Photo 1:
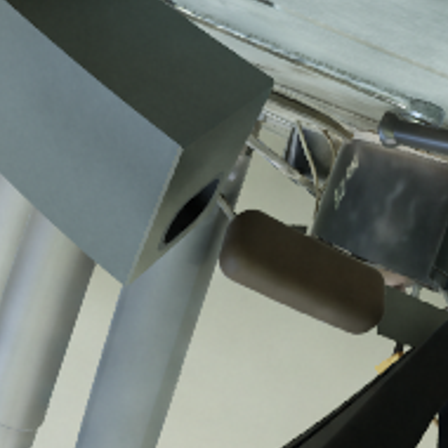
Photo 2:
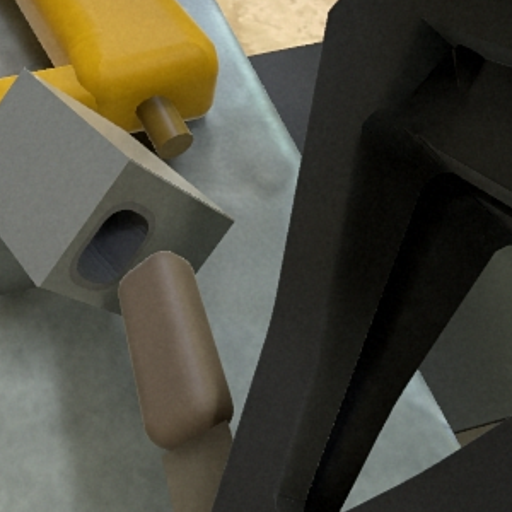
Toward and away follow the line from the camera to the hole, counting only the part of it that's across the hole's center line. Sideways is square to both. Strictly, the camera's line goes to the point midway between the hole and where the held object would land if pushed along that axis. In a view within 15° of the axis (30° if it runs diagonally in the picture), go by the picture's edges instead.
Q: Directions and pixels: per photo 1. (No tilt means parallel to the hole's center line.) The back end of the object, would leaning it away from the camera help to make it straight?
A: No
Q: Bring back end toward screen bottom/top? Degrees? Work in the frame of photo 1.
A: Toward screen bottom, 9°
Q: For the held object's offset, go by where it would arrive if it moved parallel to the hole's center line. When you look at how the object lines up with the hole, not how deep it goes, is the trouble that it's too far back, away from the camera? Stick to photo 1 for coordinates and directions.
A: No
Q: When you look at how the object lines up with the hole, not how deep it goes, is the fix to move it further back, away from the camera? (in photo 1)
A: Yes
